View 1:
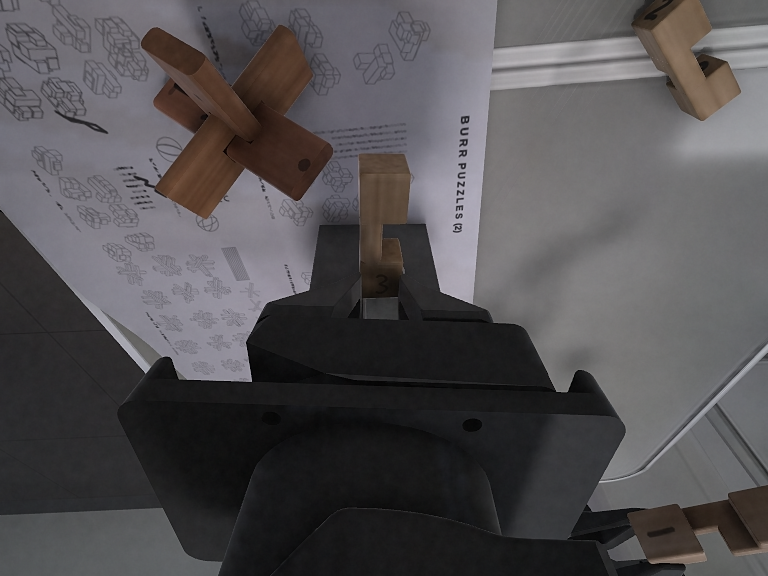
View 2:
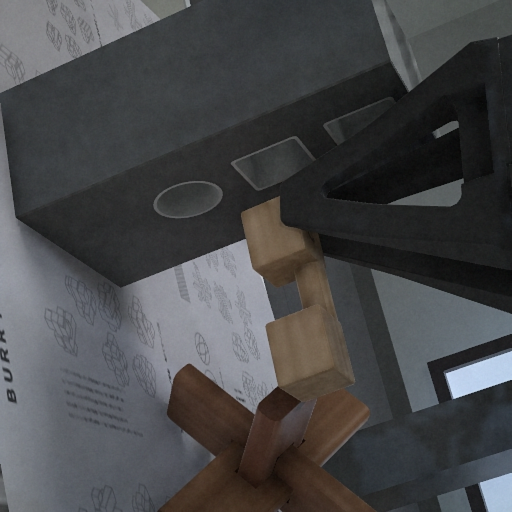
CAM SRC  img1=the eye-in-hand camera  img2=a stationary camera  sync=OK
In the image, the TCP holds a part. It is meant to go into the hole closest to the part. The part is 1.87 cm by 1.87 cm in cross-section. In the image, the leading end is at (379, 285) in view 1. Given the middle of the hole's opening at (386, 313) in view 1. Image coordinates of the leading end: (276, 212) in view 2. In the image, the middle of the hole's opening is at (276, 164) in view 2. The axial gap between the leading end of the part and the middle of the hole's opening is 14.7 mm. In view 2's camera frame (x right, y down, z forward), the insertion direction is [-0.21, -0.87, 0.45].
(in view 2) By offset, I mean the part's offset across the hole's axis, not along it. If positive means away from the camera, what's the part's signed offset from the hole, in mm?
+4.8 mm

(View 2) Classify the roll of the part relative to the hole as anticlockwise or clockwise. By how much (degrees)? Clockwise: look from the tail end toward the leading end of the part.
2.5 degrees anticlockwise

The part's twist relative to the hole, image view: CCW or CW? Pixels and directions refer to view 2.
CCW

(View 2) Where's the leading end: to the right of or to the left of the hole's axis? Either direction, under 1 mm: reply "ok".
left

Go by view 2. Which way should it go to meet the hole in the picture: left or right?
Right

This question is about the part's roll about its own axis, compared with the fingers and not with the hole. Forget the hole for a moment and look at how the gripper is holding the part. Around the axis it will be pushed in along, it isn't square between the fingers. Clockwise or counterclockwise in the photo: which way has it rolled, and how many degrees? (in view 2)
counterclockwise, 5.9 degrees
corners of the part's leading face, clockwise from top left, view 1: (359, 273), (396, 272), (400, 298), (360, 299)
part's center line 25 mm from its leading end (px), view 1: (380, 243)
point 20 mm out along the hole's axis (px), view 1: (387, 283)
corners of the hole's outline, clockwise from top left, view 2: (233, 162), (294, 137), (317, 165), (259, 189)
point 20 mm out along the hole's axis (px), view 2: (289, 216)
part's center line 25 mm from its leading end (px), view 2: (292, 279)
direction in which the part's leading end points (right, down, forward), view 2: [-0.19, -0.86, 0.47]
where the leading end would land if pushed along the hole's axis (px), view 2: (267, 174)
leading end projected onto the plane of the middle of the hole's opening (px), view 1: (379, 306)

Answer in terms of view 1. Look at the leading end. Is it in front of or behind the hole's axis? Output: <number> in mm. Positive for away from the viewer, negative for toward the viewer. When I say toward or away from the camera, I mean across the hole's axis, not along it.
4.5

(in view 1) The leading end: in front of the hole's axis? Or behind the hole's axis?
behind

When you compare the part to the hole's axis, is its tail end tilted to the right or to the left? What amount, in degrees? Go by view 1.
1.5 degrees right
